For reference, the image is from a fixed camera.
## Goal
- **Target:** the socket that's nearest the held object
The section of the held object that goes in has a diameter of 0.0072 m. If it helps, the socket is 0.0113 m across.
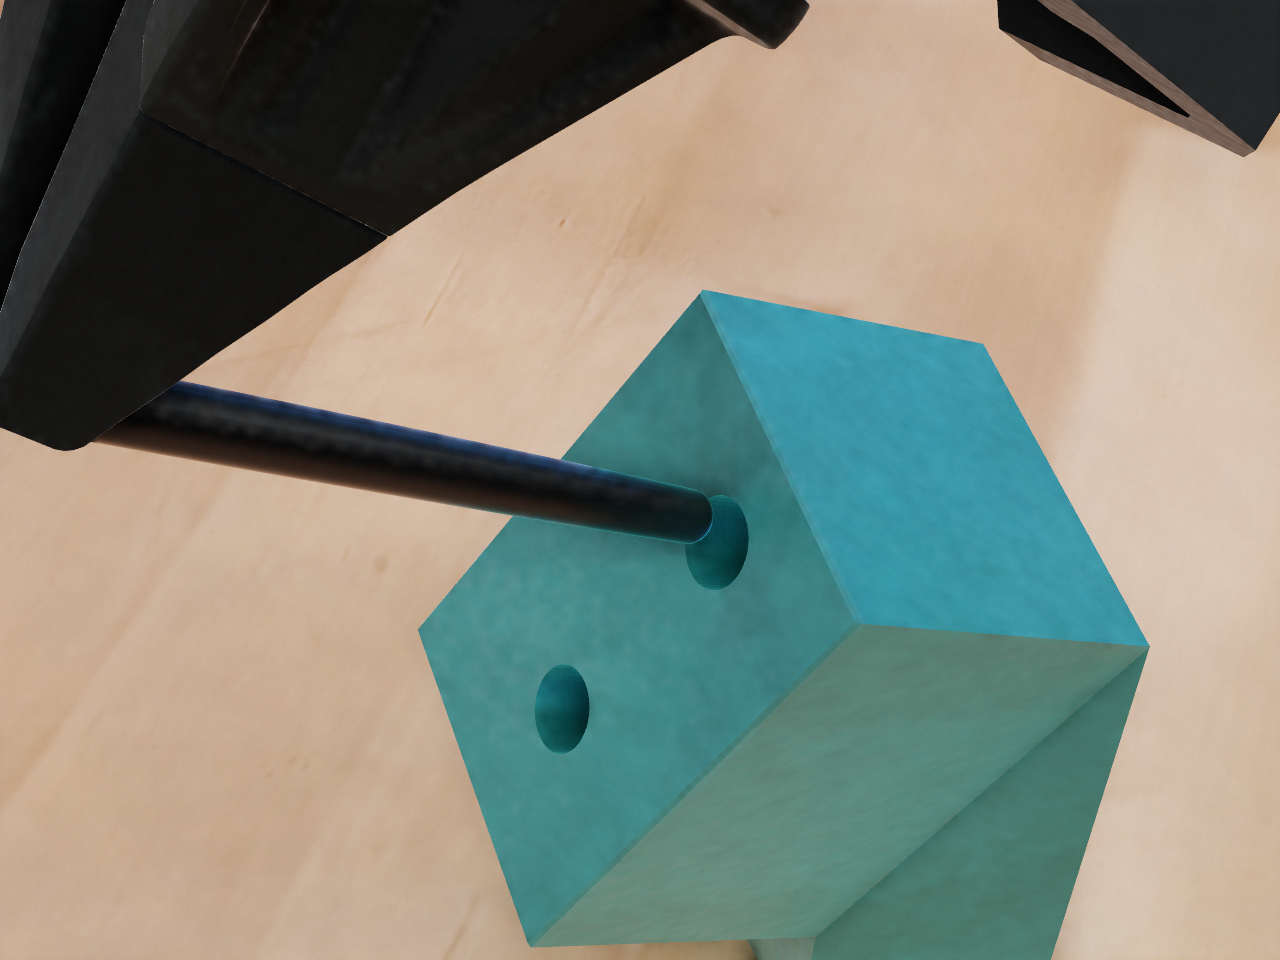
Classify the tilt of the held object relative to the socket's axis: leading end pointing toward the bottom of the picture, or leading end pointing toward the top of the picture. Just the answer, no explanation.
Down

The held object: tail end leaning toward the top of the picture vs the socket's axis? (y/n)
Yes

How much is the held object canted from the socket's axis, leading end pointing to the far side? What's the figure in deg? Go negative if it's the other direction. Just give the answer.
1.9

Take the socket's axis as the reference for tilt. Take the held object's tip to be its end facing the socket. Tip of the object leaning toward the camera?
No

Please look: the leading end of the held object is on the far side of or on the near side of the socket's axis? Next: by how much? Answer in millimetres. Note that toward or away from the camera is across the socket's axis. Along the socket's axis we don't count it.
Far side, 1.0 mm

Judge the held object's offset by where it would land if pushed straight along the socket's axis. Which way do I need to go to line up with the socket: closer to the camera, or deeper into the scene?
Closer to the camera.

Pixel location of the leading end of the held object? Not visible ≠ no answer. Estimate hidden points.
(700, 518)

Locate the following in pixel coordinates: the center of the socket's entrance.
(716, 542)

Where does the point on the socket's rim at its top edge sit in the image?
(721, 494)

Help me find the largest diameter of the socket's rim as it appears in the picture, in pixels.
95 px

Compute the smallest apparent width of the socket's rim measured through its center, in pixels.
62 px

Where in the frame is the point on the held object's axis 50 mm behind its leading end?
(353, 453)

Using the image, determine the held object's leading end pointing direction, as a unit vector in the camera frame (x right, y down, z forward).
[0.74, 0.15, 0.65]

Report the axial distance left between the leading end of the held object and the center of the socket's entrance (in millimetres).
2.0 mm

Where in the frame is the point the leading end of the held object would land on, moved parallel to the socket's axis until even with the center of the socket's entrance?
(713, 519)
